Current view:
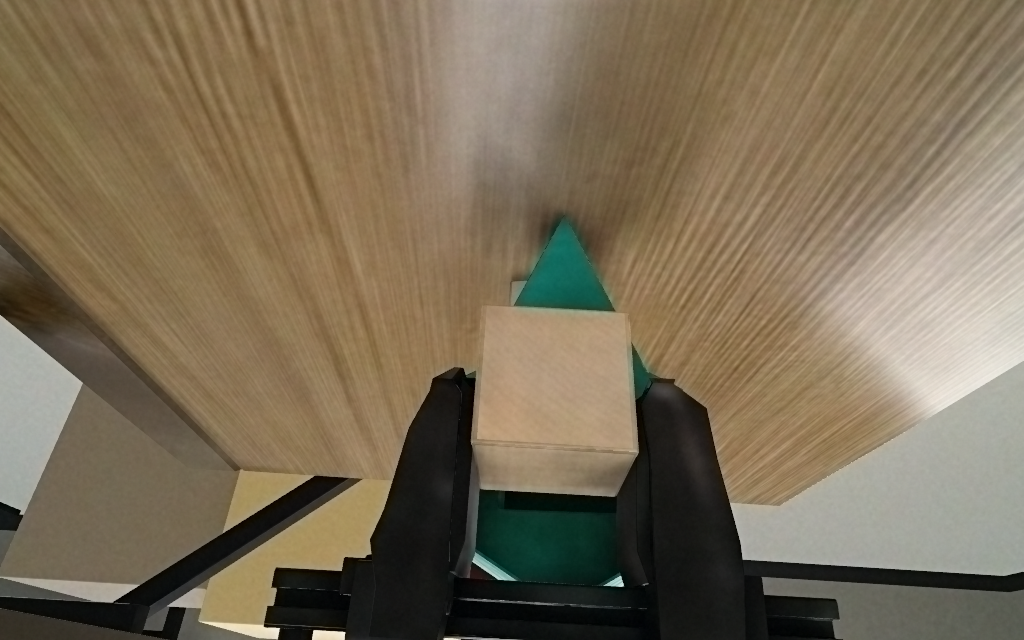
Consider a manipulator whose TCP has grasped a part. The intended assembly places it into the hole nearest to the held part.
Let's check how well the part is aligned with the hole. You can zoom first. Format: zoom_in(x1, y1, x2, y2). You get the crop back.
zoom_in(430, 360, 710, 640)
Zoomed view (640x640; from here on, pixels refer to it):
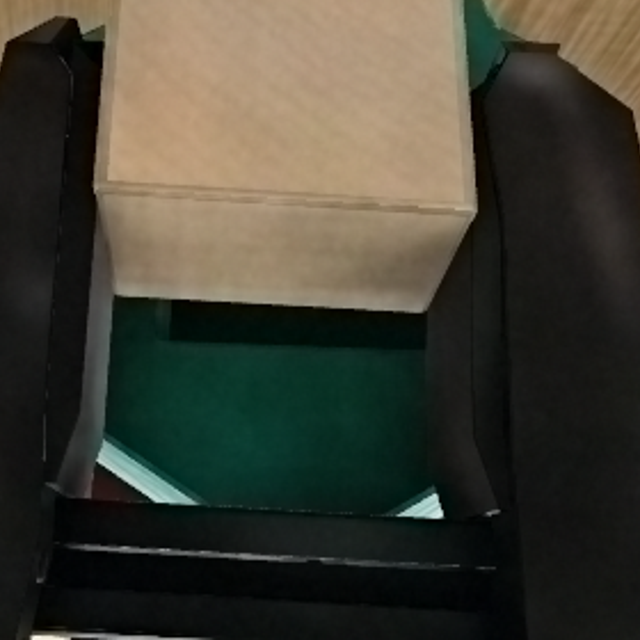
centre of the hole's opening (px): [301, 209]
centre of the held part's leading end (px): [271, 161]
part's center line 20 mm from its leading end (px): [285, 78]
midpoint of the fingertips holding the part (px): [280, 71]
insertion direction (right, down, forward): [0.06, 0.52, 0.85]
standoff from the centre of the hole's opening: 19.0 mm
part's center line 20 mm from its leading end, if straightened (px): [268, 78]
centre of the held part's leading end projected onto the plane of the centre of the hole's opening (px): [274, 223]
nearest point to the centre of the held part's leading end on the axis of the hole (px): [302, 146]
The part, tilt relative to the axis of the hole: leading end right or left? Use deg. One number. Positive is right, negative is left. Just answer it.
-4
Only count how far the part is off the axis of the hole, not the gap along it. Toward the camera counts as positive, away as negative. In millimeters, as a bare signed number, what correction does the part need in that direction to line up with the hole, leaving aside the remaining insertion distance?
-1.6
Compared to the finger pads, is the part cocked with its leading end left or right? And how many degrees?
1° left
